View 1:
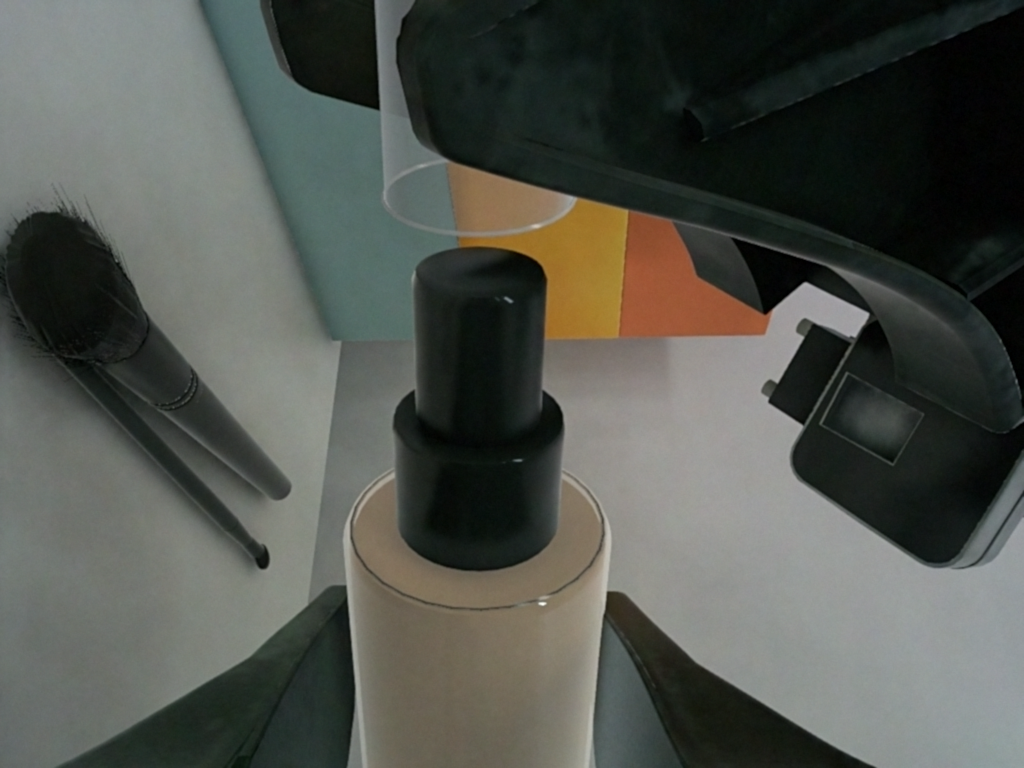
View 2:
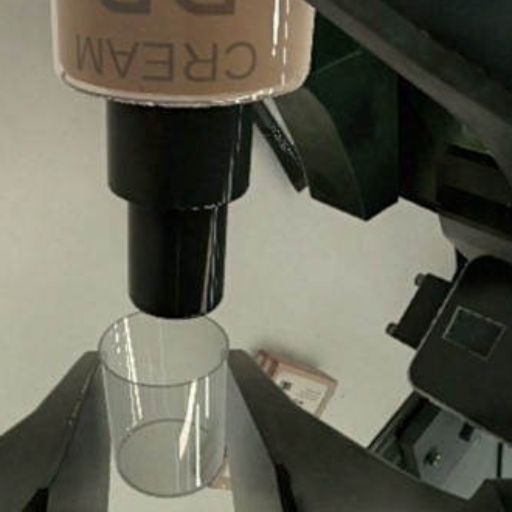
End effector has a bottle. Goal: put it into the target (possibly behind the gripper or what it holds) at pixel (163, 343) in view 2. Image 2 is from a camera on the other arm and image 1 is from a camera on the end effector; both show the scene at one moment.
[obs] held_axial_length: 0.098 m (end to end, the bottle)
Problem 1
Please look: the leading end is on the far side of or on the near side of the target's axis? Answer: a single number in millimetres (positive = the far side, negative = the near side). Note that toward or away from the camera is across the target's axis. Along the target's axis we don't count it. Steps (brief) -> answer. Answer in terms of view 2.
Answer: View 2: leading end at (175, 298), target at (163, 343)
View 1: leading end at (480, 267), target at (479, 194)
Let g be the gap along the axis, d the offset away from view 2's camera, and s the offset to the right in view 2
s ≈ 2.4 mm
In view 2 it looks 7.3 mm out along the axis: 0.81 g + 0.59 d - 0.01 s = 7.3
In view 1 it looks 0.0 mm across the axis (right is positive): -0.82 d + 0.57 s = 0.0
Solving: g = 7.8 mm, d = 1.7 mm
So: 1.7
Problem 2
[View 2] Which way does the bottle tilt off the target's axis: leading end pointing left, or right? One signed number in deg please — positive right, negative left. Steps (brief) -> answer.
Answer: Leading end at (175, 298)
30 mm back along its center line: (179, 127)
If it were straight, that would be at (168, 131)
The difference has a component of 10.7 px right
At about 6.58 px/mm, that's 10.7 / 6.58 = 1.6 mm
Its rear end leans asin(1.6 / 30) = 3° that way, so its leading end points left
So: -3
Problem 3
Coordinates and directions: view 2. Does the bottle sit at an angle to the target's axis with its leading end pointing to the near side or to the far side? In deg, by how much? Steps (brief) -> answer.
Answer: Leading end at (175, 298)
30 mm back along its center line: (179, 127)
If it were straight, that would be at (168, 131)
The difference has a component of 4.1 px to the far side
At about 2.24 px/mm, that's 4.1 / 2.24 = 1.8 mm
Its rear end leans asin(1.8 / 30) = 3° that way, so its leading end points to the near side
So: near side, 3 degrees
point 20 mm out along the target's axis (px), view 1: (481, 340)
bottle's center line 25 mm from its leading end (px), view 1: (478, 442)
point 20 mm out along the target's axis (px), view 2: (158, 241)
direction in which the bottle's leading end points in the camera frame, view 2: [0.00, 0.92, 0.39]
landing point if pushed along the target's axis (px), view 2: (177, 337)
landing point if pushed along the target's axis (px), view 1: (479, 205)
